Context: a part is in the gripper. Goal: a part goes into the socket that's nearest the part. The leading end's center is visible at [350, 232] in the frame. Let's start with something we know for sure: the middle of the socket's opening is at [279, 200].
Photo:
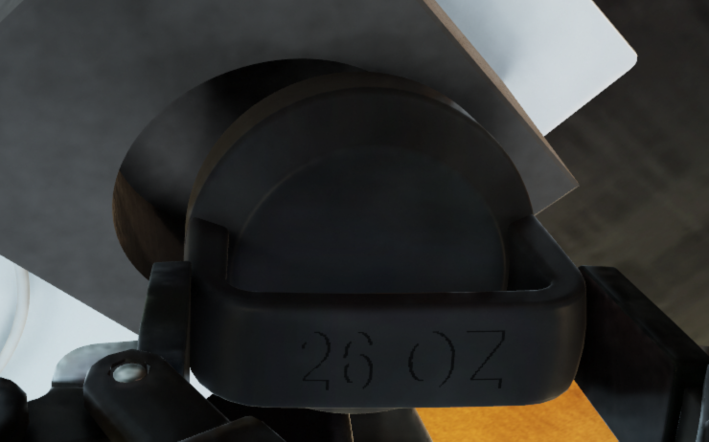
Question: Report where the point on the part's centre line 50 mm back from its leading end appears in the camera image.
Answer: [392, 342]
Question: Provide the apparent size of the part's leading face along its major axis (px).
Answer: 330 px
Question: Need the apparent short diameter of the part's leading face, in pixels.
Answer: 303 px
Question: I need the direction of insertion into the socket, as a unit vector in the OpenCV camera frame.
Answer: [-0.17, -0.59, 0.79]
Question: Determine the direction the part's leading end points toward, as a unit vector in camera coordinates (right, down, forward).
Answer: [-0.04, -0.28, 0.96]
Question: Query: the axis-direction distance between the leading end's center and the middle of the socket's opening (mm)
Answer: 14 mm
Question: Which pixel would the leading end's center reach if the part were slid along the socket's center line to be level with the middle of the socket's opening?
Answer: [335, 192]
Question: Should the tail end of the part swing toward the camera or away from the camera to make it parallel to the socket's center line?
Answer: Away
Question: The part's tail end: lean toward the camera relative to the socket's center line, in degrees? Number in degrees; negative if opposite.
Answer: 22
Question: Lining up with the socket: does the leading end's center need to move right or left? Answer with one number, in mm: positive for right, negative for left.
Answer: -13
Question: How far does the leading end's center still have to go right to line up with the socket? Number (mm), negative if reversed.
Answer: -13
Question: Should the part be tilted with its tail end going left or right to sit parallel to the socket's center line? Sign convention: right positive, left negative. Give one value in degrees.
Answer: 1
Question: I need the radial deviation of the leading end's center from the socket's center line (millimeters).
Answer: 14 mm
